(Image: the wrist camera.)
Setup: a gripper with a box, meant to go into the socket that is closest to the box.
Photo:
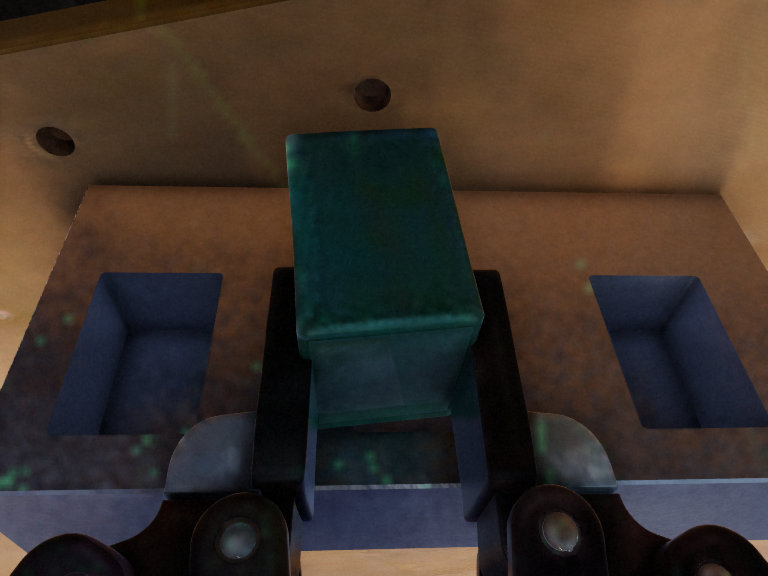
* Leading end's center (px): (370, 334)

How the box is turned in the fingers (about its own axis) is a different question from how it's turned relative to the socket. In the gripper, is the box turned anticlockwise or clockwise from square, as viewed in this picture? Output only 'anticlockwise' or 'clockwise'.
anticlockwise

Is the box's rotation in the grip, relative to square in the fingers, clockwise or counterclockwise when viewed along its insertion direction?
Counterclockwise

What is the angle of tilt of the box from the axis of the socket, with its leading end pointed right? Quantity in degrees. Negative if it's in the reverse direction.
0

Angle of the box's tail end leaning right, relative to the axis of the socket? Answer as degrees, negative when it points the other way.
0

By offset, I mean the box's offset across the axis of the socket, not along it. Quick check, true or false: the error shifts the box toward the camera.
True

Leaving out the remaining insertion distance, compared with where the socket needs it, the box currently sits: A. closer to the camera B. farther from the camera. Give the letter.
A

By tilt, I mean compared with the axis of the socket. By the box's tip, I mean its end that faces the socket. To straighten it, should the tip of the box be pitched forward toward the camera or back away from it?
The tip should be pitched forward toward the camera.

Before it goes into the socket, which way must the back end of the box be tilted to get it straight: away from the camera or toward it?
The back end must be tilted 6° away from the camera.

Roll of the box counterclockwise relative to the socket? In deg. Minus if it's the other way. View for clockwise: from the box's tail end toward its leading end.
5
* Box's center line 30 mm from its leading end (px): (373, 246)
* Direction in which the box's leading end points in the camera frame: [-0.04, 0.57, 0.82]

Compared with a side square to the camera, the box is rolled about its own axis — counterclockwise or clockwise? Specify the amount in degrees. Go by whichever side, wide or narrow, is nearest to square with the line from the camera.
Counterclockwise, 9°
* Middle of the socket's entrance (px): (415, 344)
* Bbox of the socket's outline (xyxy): [350, 273, 494, 432]
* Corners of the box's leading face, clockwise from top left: (301, 263), (418, 254), (452, 418), (311, 433)
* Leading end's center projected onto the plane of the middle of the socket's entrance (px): (369, 349)
